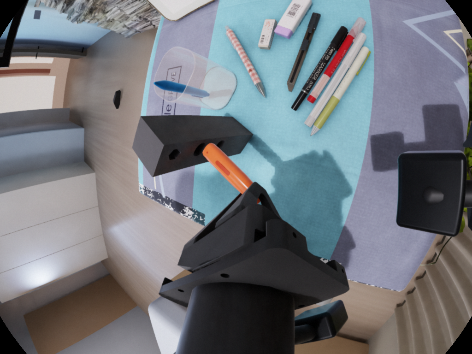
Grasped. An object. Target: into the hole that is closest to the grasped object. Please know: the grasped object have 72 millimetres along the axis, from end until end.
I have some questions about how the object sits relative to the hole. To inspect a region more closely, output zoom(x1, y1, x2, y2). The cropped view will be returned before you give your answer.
zoom(160, 110, 260, 210)
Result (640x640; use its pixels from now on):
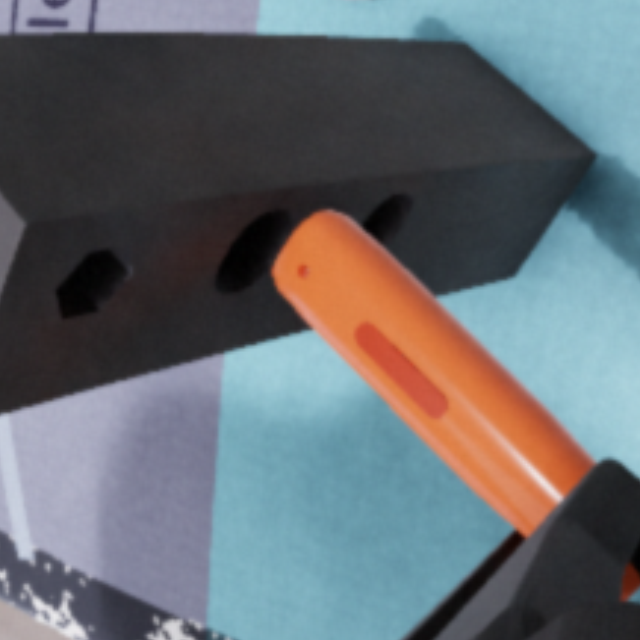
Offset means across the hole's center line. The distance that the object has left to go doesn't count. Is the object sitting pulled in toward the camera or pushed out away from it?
Pulled in toward the camera, 3.4 mm.
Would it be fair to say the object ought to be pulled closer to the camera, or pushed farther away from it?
pushed
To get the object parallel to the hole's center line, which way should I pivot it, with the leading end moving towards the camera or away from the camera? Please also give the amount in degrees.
4 degrees away
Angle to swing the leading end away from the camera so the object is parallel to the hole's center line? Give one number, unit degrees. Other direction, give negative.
4
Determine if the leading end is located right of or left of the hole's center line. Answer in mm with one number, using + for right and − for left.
6.3
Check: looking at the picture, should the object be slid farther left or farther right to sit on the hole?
Farther left
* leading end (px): (300, 240)
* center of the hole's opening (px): (254, 252)
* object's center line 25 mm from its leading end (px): (413, 352)
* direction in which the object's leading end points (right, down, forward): [-0.70, -0.69, 0.18]
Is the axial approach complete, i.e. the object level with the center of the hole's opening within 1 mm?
no
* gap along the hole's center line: 6.0 mm
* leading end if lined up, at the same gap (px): (278, 276)
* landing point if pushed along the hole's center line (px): (276, 216)
